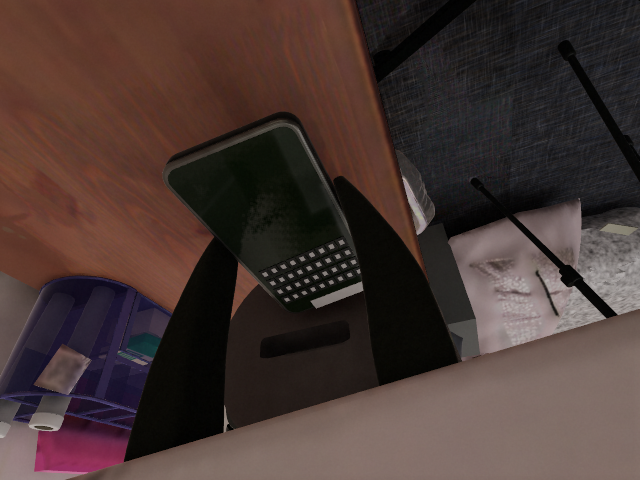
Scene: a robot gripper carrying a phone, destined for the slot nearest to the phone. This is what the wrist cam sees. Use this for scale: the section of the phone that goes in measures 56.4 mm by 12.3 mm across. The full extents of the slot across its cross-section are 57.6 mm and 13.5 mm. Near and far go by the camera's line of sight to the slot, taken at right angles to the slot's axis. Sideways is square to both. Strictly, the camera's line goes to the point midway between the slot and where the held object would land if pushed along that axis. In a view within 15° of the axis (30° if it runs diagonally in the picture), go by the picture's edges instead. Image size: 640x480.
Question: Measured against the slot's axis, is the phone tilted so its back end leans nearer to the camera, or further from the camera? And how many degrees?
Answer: 11 deg further

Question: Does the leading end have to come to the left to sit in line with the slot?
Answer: Yes

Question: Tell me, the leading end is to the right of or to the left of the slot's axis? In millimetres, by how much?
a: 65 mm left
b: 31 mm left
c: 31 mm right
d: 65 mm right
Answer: c

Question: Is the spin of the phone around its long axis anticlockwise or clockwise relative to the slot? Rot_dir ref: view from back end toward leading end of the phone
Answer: Anticlockwise

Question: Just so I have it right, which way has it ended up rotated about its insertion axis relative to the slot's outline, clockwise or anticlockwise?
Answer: Anticlockwise
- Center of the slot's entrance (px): (303, 339)
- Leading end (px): (335, 294)
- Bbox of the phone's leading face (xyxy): [297, 273, 375, 314]
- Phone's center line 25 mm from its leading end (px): (313, 266)
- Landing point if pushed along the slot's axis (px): (345, 308)
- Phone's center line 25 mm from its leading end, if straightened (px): (317, 272)
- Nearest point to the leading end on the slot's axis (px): (289, 327)
